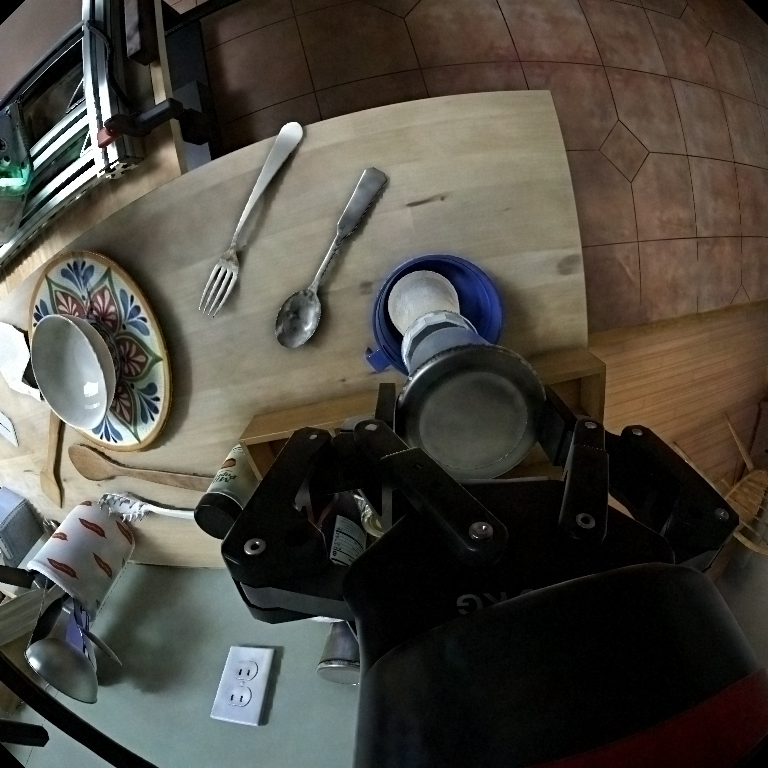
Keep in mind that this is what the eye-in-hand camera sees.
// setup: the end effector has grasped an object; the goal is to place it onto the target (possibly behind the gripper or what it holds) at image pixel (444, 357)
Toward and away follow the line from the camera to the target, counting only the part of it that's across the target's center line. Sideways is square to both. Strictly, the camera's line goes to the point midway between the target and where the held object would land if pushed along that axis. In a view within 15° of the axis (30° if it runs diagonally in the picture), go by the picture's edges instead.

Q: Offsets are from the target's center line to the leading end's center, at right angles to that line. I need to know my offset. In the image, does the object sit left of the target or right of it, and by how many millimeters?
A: Right of it, 2 mm
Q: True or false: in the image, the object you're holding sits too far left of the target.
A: False
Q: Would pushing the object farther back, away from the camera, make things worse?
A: Yes
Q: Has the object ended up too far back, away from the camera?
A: Yes
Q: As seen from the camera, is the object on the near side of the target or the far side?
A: far
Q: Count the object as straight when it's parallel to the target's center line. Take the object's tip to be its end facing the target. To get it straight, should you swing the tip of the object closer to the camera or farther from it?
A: closer
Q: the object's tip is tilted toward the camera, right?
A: no
